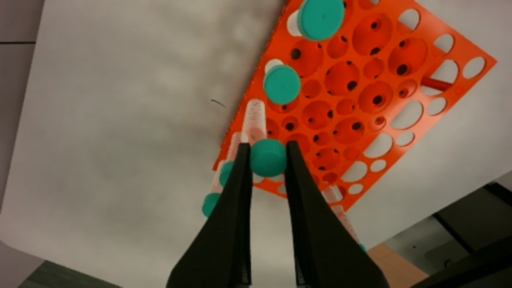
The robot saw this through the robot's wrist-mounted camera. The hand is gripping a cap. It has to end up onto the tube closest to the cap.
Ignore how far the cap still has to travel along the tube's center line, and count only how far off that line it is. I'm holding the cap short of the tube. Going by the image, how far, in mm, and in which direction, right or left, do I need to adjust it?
8.7 mm, left
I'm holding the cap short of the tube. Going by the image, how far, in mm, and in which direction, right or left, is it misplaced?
8.7 mm, right
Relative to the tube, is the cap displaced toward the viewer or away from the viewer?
Away from the viewer
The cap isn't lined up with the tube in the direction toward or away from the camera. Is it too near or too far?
Too far
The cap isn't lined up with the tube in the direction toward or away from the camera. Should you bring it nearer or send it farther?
Nearer
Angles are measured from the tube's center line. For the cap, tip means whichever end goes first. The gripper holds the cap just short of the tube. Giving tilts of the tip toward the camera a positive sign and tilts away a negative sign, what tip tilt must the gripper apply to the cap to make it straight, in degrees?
-10°
